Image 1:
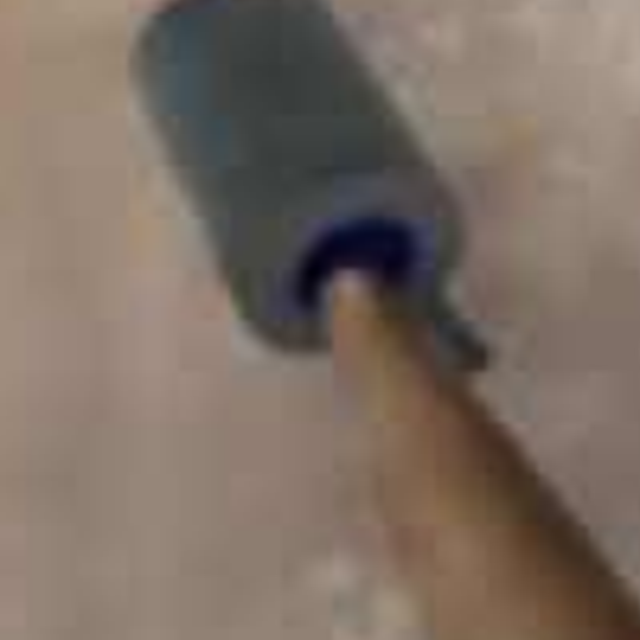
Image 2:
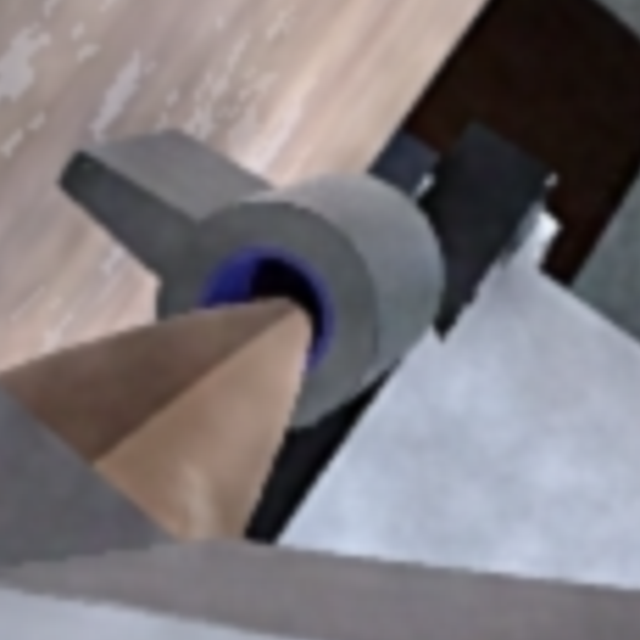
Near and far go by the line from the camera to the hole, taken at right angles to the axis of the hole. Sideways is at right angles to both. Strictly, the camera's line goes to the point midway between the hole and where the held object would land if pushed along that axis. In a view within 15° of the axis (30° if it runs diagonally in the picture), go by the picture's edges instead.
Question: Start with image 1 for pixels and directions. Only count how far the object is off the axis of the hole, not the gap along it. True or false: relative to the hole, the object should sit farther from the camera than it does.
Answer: True

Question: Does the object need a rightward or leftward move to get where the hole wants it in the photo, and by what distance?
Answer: Rightward, 1.6 mm

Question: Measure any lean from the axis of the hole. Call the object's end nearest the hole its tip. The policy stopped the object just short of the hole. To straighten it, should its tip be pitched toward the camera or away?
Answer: Its tip should be pitched toward the camera.

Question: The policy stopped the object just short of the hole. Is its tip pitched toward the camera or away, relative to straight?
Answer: Its tip is pitched away from the camera.
